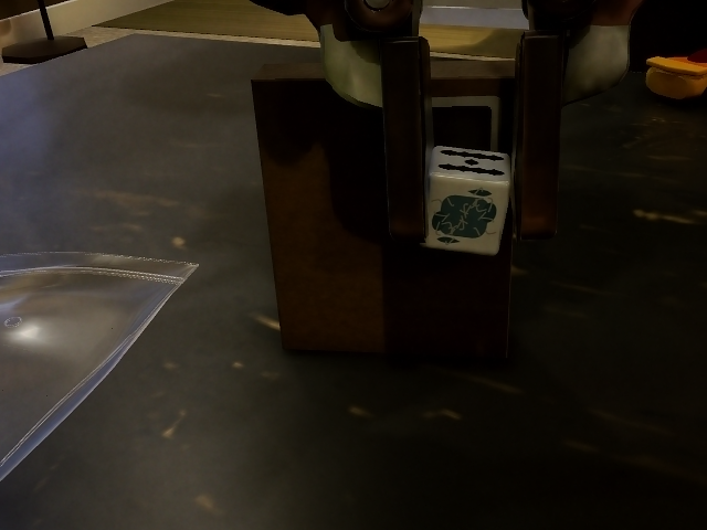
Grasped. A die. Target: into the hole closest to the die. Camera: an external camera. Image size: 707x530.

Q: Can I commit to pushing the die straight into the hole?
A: Not yet. Roll the die 8 degrees anticlockwise, as seen from its tail end. Shift the die 4.1 mm to the left and 4.0 mm toward the viewer. Then slide it straight in.
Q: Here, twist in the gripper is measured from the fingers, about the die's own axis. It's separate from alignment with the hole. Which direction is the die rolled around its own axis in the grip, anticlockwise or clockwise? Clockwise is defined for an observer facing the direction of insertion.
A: Clockwise
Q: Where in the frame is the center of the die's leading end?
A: x=465, y=184
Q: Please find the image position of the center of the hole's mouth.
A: x=448, y=147
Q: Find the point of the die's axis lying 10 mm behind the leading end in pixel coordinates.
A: x=465, y=204
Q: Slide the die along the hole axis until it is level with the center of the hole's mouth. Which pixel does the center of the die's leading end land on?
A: x=466, y=165
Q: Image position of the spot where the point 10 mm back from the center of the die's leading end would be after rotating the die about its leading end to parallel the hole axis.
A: x=464, y=204
